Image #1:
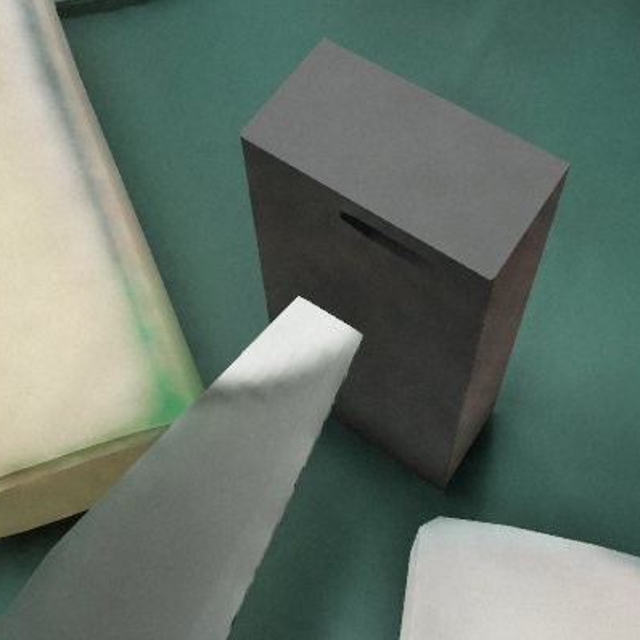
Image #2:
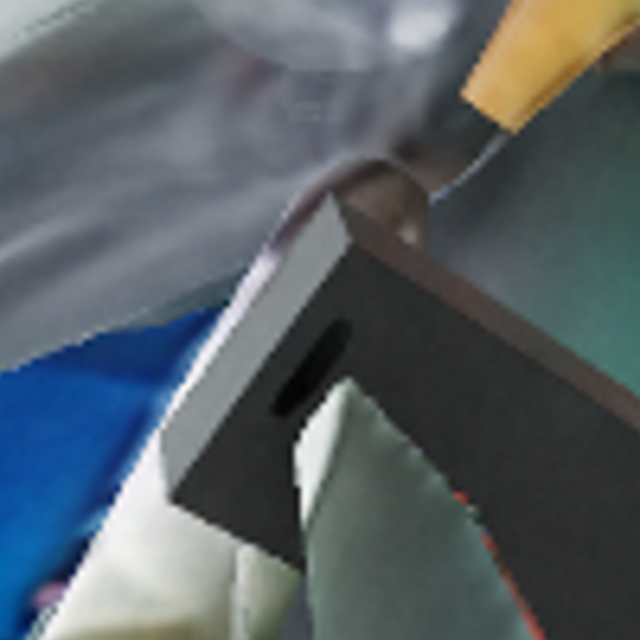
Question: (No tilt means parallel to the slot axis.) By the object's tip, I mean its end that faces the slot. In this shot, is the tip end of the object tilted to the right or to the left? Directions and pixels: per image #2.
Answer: It's tilted to the left.
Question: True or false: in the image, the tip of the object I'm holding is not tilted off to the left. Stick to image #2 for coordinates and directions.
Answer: False
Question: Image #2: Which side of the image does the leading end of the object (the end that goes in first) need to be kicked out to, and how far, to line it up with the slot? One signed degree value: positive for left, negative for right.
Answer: -5°
